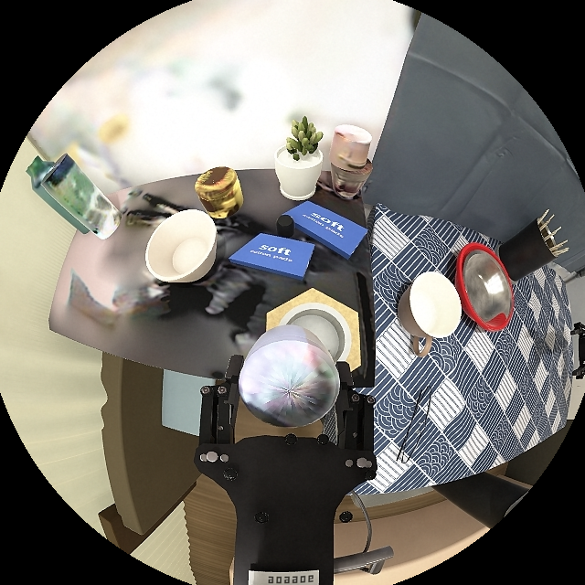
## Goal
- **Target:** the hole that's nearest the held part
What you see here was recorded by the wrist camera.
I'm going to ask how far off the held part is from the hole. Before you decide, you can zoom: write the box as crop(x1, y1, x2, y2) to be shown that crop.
crop(210, 270, 380, 440)
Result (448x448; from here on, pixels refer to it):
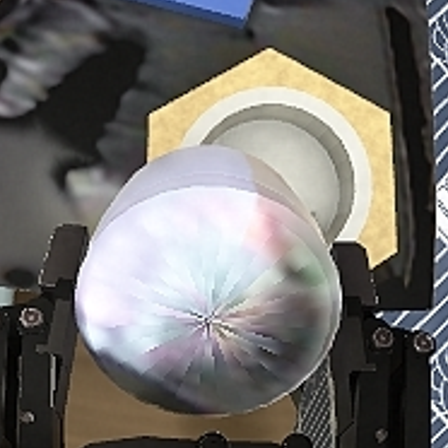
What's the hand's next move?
Tilt the held part's rear end 20 degrees up in the image, pivoting on its leading end. Move the held part 23.7 mm right and 20.9 mm up in the image. Then slide it straight in.
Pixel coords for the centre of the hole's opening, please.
(273, 184)
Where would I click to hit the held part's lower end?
(206, 242)
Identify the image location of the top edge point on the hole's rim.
(271, 103)
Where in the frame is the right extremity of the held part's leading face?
(306, 239)
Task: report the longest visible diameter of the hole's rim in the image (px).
167
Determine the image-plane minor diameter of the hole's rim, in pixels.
164
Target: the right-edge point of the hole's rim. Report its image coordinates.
(355, 182)
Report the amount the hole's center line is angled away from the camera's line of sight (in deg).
8
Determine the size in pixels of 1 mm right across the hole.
2.7
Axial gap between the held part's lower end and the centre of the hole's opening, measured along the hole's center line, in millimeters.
Hard to tell when looking along the axis: probably 19 to 41 mm. A look from the side would settle it.
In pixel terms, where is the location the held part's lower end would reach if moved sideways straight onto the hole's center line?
(284, 173)
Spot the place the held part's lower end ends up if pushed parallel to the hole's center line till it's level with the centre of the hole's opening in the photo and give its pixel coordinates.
(209, 241)
